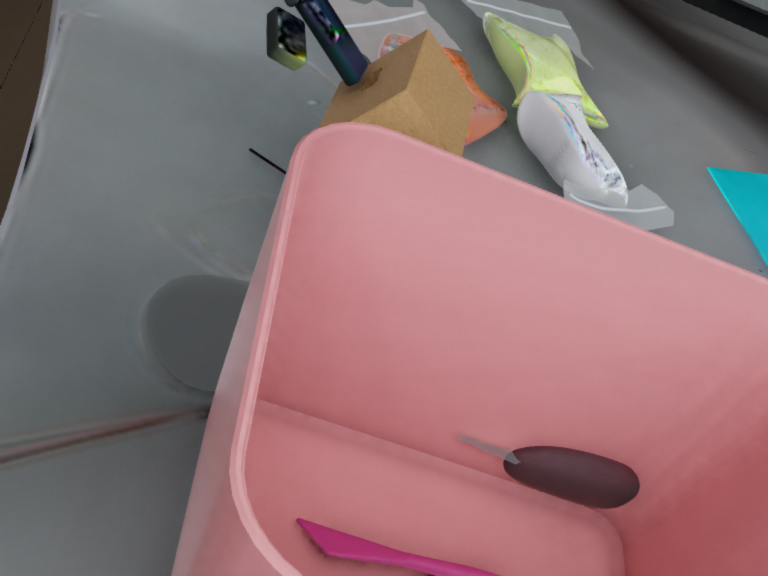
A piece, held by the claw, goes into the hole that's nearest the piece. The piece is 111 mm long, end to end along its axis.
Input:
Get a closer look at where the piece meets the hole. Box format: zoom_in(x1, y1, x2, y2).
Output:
zoom_in(260, 0, 430, 170)
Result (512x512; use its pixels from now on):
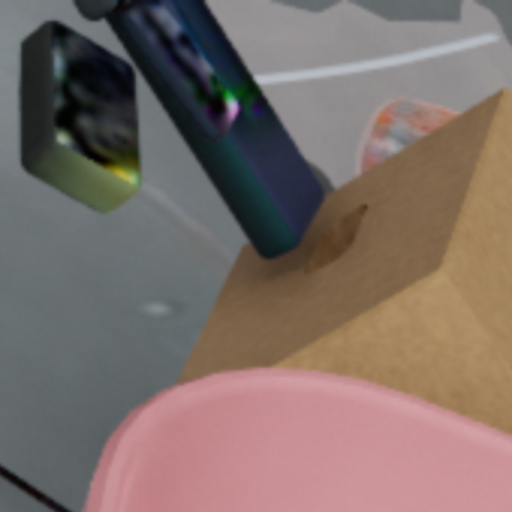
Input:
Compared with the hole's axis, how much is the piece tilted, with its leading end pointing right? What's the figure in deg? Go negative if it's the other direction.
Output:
-3
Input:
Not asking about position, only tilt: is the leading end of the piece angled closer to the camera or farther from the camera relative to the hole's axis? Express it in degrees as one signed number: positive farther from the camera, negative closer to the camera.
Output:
1
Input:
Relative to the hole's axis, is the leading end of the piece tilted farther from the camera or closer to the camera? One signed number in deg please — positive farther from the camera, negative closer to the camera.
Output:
1
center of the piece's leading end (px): [298, 233]
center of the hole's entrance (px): [335, 240]
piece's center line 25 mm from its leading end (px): [180, 46]
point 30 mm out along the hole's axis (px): [183, 22]
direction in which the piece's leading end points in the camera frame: [0.52, 0.76, 0.39]
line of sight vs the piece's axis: 76°
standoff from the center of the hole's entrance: 3 mm
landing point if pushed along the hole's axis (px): [313, 254]
